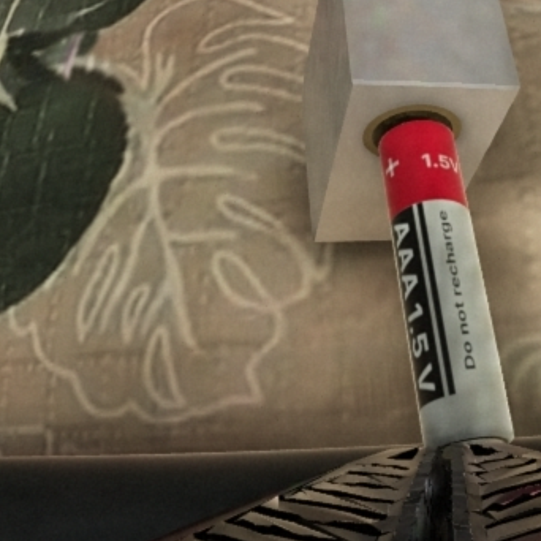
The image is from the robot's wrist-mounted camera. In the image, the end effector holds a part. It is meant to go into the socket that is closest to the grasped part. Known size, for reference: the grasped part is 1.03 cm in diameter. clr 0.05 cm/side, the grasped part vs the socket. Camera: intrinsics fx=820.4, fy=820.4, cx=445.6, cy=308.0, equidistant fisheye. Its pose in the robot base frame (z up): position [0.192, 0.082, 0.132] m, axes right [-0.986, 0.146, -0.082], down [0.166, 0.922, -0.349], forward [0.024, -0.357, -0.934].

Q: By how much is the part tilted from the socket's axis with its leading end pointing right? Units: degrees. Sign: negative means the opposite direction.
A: -1
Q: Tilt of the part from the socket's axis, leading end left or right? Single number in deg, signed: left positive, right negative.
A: 1
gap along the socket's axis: 1.8 mm
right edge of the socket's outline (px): (452, 127)
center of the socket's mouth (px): (412, 133)
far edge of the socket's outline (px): (415, 154)
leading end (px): (414, 134)
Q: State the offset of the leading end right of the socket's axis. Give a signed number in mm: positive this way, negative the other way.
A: 0.3
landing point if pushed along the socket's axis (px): (413, 123)
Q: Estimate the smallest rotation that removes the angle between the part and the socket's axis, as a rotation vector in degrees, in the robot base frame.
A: [-4, 0, -1]
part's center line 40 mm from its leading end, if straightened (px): (459, 420)
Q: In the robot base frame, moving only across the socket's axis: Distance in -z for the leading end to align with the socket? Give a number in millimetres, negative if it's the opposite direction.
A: 2.5
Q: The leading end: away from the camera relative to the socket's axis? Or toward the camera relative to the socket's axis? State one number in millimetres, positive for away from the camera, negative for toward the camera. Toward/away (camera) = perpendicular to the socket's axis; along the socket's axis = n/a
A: -2.5
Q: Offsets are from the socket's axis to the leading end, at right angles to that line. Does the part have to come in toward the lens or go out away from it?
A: out
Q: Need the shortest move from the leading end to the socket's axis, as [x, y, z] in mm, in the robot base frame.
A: [0.4, 0.0, -2.5]
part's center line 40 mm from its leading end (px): (464, 413)
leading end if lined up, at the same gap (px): (413, 144)
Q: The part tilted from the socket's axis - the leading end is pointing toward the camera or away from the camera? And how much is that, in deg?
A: away, 4 degrees
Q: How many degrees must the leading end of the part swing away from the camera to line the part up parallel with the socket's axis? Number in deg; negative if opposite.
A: -4
